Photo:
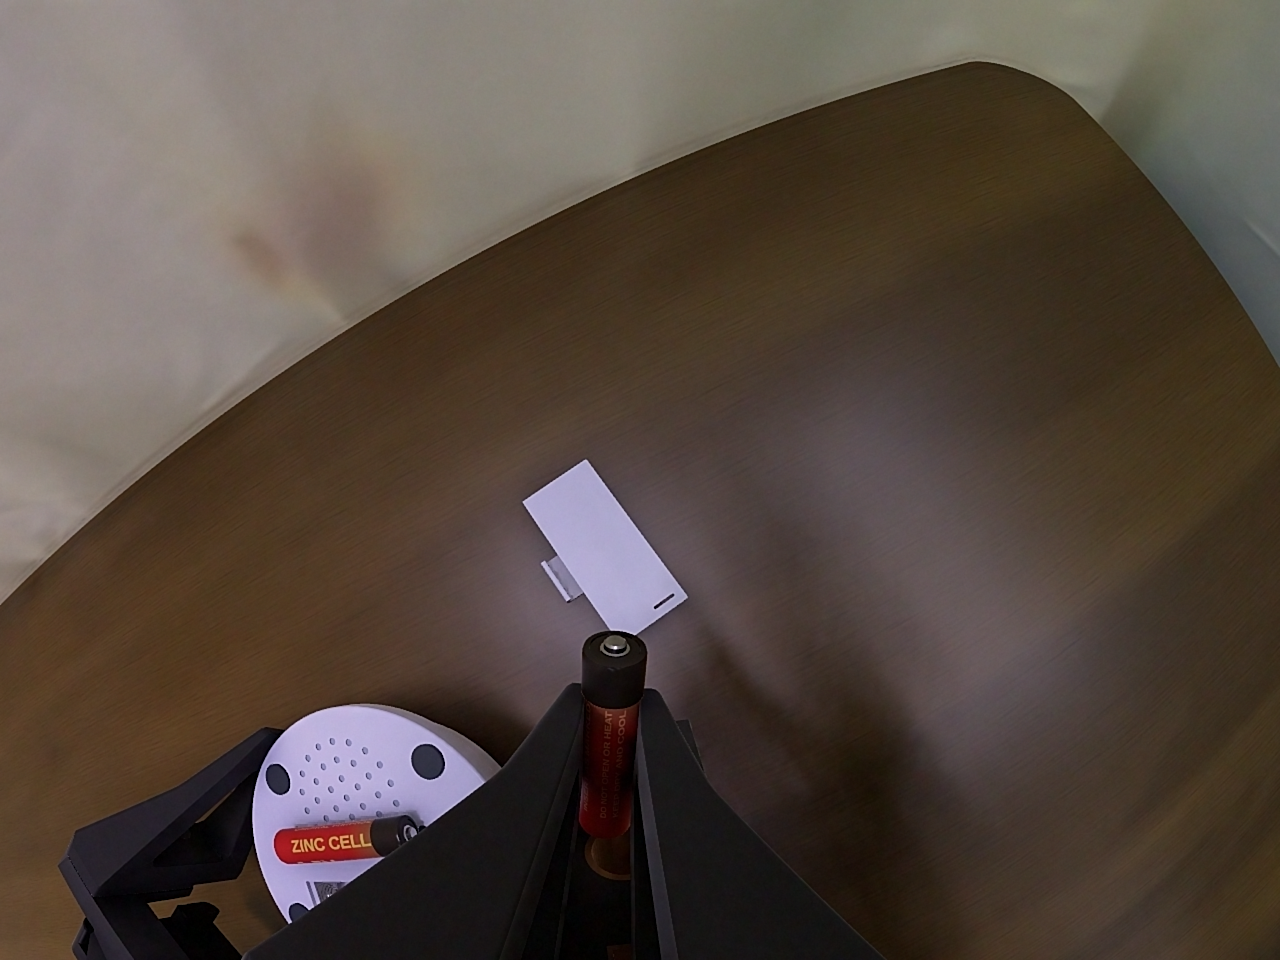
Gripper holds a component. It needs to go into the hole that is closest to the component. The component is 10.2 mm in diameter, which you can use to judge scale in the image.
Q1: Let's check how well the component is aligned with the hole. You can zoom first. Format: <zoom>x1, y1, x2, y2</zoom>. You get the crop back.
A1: <zoom>510, 640, 800, 930</zoom>
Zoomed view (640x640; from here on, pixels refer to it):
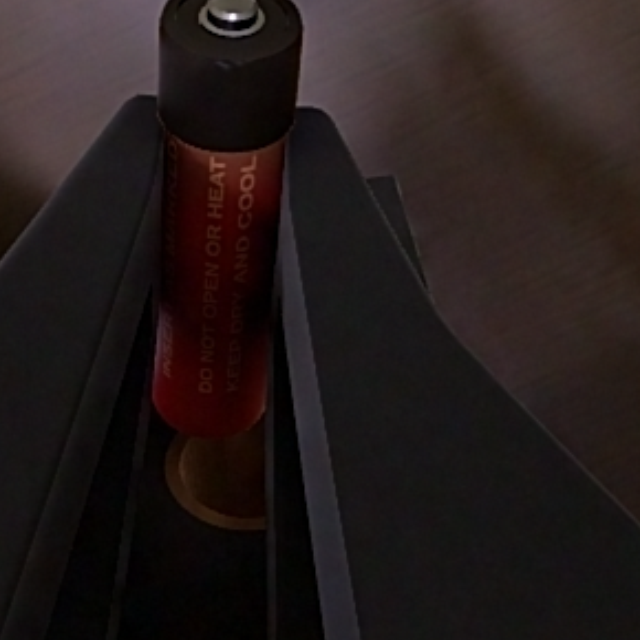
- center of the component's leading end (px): (209, 398)
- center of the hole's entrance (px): (250, 462)
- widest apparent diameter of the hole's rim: 143 px
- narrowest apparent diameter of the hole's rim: 107 px
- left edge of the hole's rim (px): (179, 468)
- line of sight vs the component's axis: 39°
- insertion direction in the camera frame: [0.03, 0.94, 0.33]
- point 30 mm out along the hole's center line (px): (230, 216)
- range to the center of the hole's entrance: 12.5 cm

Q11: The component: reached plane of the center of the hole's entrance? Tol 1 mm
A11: yes
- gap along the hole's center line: 0.6 mm
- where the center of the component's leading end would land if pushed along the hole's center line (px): (210, 402)

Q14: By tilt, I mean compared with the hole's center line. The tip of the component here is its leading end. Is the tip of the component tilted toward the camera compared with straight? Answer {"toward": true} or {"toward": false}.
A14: {"toward": false}

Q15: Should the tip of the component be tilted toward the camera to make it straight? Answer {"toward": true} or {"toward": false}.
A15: {"toward": true}

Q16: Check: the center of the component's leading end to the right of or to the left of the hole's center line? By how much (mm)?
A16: 3.0 mm left

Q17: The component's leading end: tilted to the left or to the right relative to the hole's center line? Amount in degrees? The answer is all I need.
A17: 6° left

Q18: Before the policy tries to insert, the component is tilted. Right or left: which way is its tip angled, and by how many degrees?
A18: Left, 6 degrees

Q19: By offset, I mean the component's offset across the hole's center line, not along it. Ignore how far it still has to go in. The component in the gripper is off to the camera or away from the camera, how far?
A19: Away from the camera, 7.4 mm.
